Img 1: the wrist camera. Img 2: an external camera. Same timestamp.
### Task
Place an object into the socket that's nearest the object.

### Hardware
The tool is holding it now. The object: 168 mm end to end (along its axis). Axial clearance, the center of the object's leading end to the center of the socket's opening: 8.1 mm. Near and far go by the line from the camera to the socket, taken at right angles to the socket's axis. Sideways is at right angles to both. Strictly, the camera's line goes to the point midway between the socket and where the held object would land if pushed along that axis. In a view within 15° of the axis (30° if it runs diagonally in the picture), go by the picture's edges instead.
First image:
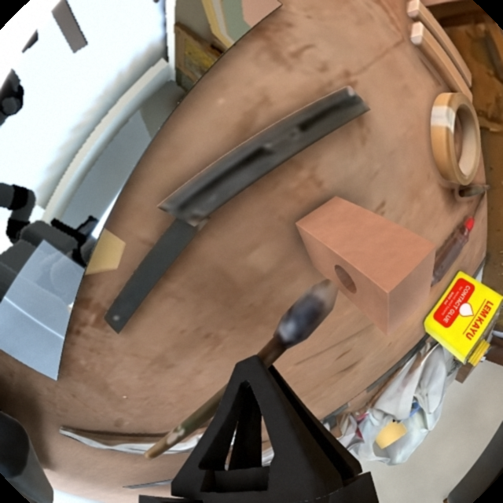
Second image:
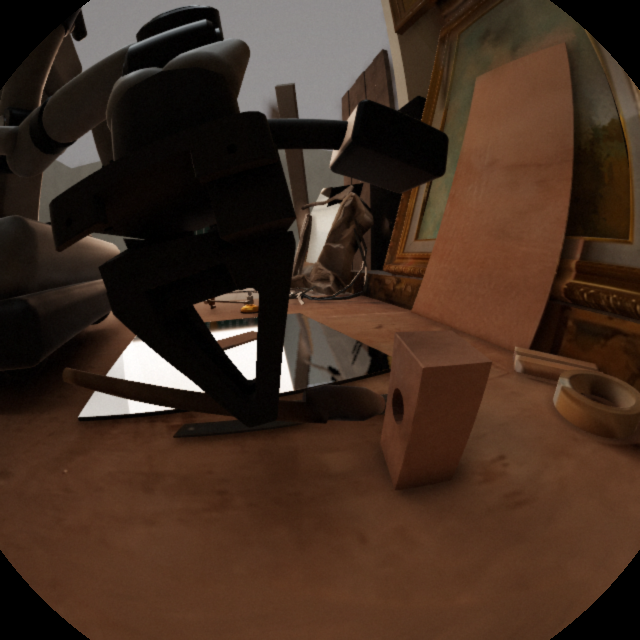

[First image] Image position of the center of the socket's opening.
(345, 279)

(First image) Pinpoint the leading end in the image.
(332, 284)

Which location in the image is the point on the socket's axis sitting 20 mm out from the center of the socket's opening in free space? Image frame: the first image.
(316, 300)

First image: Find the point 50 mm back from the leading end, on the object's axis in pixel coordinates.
(268, 354)

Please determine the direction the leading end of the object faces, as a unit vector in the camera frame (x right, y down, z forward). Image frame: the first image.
[0.69, -0.72, 0.12]

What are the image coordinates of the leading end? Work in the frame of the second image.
(381, 404)

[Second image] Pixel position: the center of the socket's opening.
(397, 406)

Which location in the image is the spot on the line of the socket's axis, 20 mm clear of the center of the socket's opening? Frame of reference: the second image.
(360, 409)

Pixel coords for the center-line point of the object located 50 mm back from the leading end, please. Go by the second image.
(285, 400)

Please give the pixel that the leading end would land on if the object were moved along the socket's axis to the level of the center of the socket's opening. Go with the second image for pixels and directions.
(395, 403)

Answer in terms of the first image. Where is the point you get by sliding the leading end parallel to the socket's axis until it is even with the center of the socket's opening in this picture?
(344, 275)

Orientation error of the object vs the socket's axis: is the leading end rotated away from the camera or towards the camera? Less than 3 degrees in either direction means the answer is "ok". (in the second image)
away

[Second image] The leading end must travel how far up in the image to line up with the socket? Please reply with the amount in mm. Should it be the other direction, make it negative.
-1.7

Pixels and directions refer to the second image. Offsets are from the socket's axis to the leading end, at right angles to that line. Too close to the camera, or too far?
Too far.
